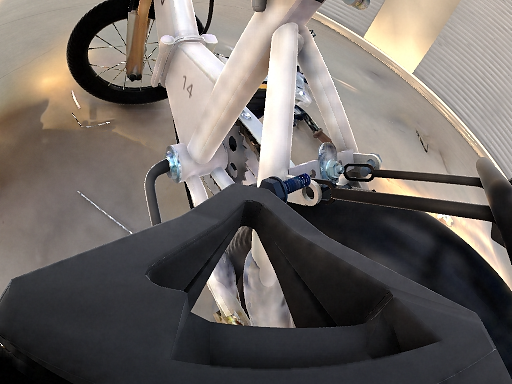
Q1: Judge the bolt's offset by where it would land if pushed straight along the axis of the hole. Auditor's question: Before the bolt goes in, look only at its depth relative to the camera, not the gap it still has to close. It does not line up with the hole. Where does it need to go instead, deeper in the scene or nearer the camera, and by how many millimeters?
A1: Deeper in the scene, 6.7 mm
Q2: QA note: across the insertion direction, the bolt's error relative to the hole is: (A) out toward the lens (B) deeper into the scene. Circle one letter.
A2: A
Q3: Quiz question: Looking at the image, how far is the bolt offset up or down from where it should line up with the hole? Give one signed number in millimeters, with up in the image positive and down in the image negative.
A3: +6.1 mm
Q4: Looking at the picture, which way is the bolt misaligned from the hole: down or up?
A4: Up
